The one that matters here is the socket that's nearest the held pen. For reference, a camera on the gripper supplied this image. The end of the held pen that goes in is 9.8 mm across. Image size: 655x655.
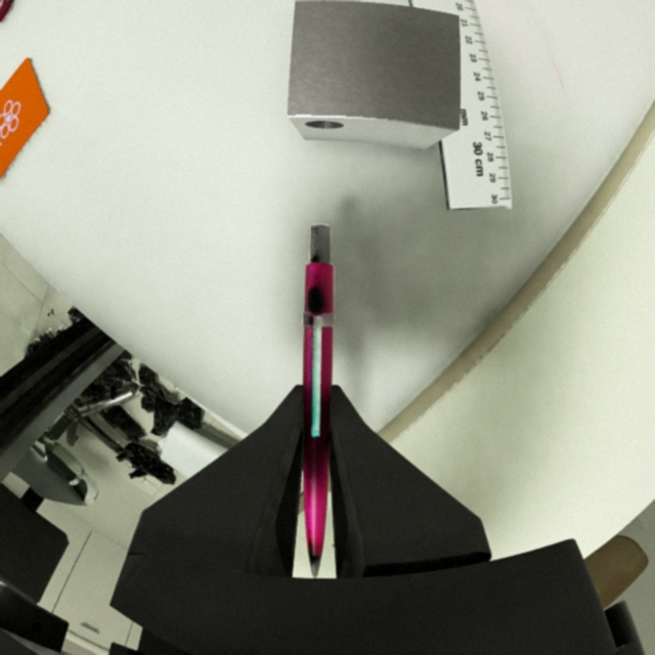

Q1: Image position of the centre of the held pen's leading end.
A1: x=320, y=225
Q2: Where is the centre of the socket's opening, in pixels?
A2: x=324, y=124
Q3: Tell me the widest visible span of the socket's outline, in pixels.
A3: 39 px
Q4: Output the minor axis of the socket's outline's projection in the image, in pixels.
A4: 8 px
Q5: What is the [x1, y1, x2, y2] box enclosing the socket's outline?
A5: [304, 120, 344, 128]
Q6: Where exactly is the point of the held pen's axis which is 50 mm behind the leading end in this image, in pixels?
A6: x=317, y=375
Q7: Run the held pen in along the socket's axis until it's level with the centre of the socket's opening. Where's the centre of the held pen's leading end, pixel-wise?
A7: x=325, y=123
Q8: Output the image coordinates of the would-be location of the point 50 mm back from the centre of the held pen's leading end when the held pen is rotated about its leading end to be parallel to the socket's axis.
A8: x=316, y=360
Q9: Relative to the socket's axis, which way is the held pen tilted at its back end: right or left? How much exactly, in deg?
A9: Right, 1°
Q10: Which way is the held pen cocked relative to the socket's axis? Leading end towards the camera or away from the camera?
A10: Away
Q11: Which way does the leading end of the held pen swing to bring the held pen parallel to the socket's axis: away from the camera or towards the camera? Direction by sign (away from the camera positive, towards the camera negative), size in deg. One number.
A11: -18
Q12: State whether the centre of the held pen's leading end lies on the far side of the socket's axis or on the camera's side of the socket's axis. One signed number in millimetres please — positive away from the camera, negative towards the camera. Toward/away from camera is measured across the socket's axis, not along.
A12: -2
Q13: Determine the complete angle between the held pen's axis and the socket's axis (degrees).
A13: 18°
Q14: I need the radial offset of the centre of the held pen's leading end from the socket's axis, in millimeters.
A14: 2 mm
